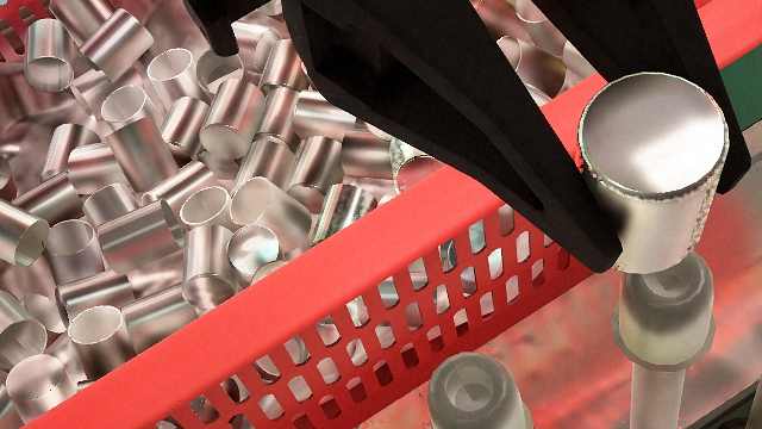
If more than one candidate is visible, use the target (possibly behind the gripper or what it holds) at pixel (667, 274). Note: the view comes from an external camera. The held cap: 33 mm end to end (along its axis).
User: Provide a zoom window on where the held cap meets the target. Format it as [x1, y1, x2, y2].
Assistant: [412, 79, 762, 429]
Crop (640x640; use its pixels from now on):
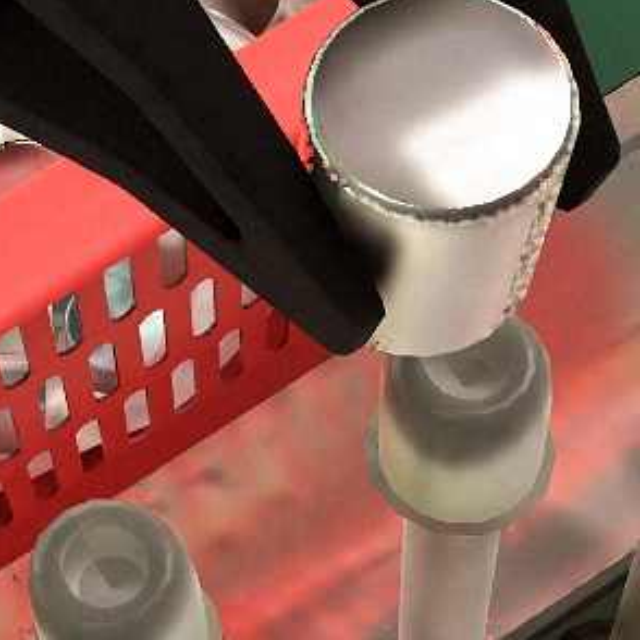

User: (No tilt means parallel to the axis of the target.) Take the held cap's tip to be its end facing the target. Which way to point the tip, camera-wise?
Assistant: Toward the camera.

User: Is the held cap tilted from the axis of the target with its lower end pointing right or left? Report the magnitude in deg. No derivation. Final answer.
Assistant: Left, 4°

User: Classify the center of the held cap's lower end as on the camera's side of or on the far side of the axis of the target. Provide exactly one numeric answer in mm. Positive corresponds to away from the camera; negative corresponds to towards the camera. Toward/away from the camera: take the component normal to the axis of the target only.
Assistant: -5.3

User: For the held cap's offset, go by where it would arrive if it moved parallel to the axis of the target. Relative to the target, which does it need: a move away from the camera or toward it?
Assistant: away

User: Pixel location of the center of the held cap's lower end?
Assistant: [412, 246]

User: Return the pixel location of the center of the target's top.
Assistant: [467, 358]

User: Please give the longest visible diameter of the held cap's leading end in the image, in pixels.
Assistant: 245 px

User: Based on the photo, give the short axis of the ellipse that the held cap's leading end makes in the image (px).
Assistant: 214 px

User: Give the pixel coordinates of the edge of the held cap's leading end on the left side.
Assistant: [291, 237]

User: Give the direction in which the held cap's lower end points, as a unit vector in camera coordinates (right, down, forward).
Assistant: [0.12, 0.43, 0.89]

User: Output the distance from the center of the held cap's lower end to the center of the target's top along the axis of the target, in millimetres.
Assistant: 34.9 mm

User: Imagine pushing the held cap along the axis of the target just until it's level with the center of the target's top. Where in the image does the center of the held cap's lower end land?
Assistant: [409, 394]

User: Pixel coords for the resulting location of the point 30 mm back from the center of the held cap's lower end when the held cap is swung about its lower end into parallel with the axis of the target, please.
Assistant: [414, 83]
